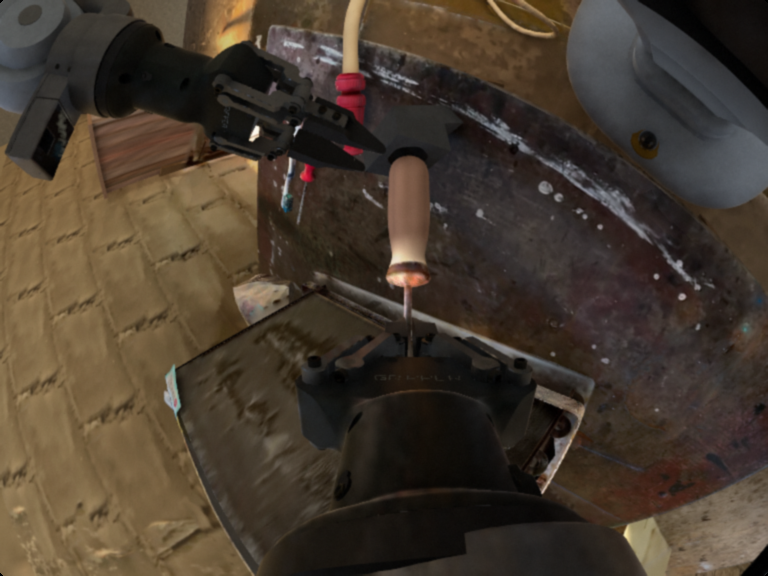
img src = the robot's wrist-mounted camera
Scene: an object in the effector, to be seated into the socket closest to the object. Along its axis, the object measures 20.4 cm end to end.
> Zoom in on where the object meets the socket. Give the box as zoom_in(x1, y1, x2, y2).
zoom_in(300, 100, 490, 290)
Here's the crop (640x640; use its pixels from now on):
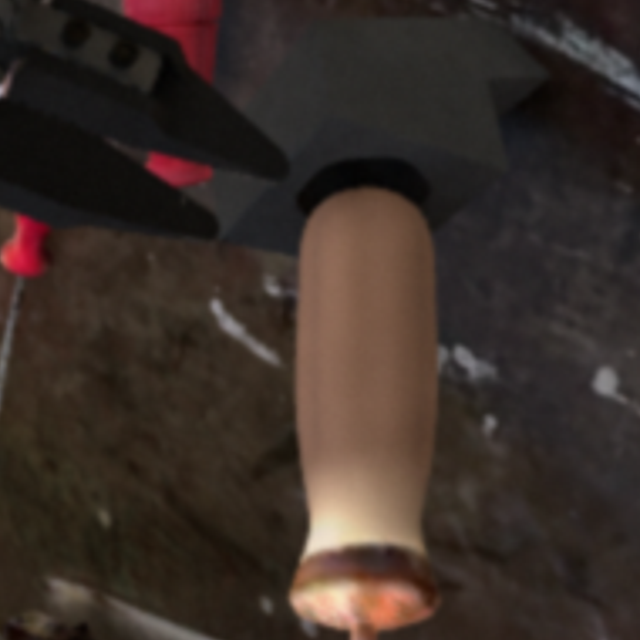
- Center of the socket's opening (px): [363, 195]
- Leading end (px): [366, 208]
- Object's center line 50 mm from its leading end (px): [368, 390]
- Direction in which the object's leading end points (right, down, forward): [0.02, -0.97, 0.22]
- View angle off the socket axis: 55°
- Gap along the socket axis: 3.8 mm
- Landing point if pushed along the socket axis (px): [364, 195]
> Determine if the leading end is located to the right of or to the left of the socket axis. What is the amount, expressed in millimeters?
Right, 0.2 mm
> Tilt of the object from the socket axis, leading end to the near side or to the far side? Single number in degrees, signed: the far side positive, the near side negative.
1
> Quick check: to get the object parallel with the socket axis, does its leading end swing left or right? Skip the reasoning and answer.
Left
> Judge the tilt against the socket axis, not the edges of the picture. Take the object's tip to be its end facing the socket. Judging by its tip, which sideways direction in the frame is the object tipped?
Right
